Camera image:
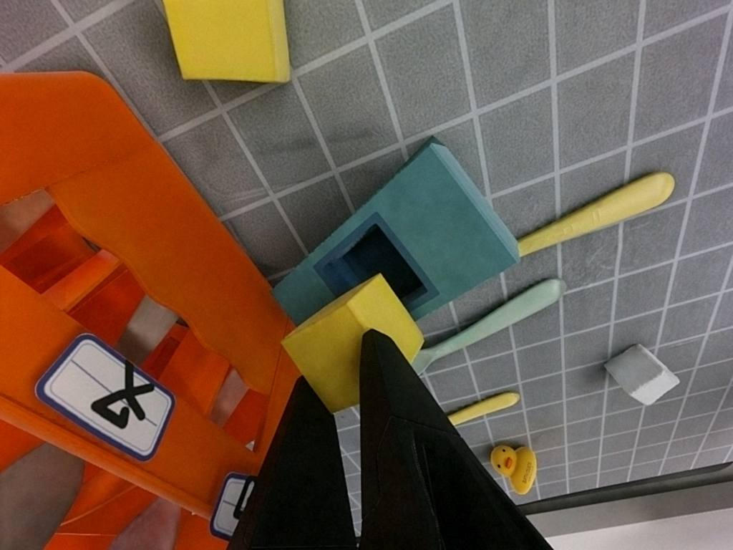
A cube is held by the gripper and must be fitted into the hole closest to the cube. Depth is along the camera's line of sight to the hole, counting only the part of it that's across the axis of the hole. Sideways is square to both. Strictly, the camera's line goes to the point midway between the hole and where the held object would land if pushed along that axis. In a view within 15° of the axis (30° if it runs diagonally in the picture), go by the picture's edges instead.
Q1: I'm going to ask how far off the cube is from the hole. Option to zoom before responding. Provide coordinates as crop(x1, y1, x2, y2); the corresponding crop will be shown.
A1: crop(260, 190, 530, 460)
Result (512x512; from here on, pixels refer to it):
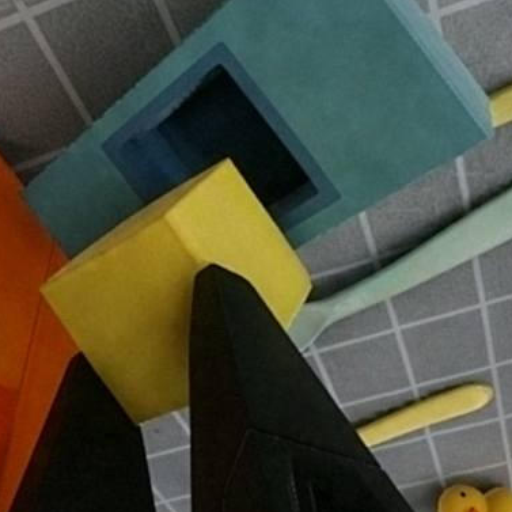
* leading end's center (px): (213,250)
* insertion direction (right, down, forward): [0.39, -0.31, 0.87]
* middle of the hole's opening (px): (212,169)
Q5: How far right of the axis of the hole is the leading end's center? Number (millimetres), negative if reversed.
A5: 13.3
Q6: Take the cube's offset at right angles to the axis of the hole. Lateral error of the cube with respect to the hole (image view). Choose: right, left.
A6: Right
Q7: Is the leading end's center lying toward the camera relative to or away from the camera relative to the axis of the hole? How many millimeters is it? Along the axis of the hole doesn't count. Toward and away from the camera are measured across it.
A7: away, 12.8 mm
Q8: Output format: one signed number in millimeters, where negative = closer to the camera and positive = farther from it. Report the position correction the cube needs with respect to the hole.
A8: -12.8
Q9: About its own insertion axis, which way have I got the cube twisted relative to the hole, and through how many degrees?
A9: Clockwise, through 4 degrees.
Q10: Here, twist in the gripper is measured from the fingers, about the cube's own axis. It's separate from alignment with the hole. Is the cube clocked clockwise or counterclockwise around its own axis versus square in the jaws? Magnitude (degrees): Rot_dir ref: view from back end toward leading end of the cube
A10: clockwise, 6 degrees
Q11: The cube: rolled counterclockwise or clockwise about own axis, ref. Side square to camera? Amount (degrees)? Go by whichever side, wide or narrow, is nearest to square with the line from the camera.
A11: clockwise, 20 degrees
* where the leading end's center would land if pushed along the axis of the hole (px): (220,241)
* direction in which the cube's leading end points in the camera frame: [0.37, -0.32, 0.87]
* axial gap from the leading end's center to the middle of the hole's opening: 4.5 mm
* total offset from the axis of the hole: 18.4 mm
